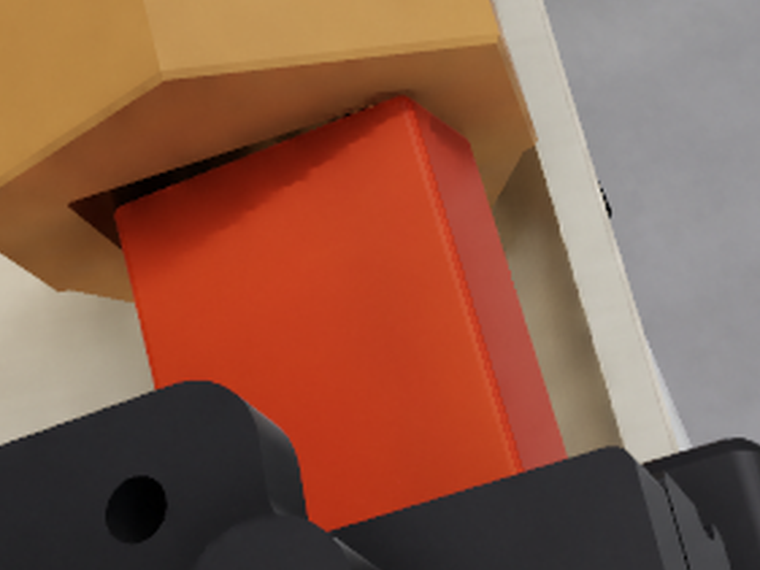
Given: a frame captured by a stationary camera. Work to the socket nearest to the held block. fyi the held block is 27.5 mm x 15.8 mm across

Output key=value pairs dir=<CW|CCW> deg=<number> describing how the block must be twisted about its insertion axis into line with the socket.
dir=CW deg=11

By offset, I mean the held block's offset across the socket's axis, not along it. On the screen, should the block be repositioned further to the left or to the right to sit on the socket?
It should be repositioned further to the left.

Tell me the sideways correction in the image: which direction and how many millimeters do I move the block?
Left, 3 mm

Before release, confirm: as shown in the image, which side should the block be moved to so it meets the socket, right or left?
Left

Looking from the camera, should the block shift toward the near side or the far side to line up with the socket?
Far side

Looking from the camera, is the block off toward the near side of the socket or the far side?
Near side
